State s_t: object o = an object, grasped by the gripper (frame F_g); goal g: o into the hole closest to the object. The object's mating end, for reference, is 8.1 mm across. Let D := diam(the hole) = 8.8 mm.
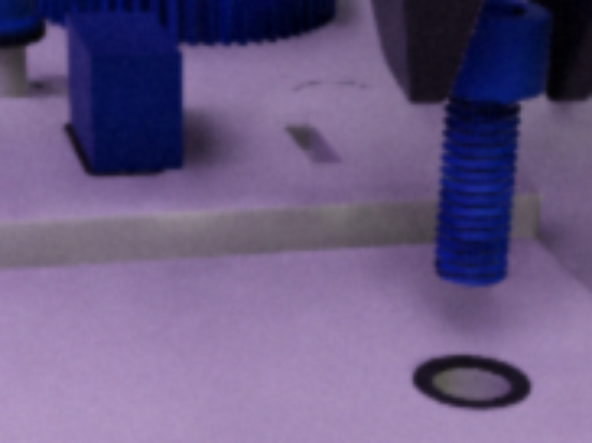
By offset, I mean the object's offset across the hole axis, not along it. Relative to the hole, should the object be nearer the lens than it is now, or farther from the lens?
Nearer

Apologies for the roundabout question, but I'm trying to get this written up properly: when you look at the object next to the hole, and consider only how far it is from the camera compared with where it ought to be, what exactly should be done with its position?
Move it closer to the camera

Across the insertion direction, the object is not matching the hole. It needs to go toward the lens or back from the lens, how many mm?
Toward the lens, 6.1 mm.

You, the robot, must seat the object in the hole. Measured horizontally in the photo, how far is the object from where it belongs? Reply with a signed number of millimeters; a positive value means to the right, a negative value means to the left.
-1.2 mm

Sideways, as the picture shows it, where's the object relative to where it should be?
Too far left
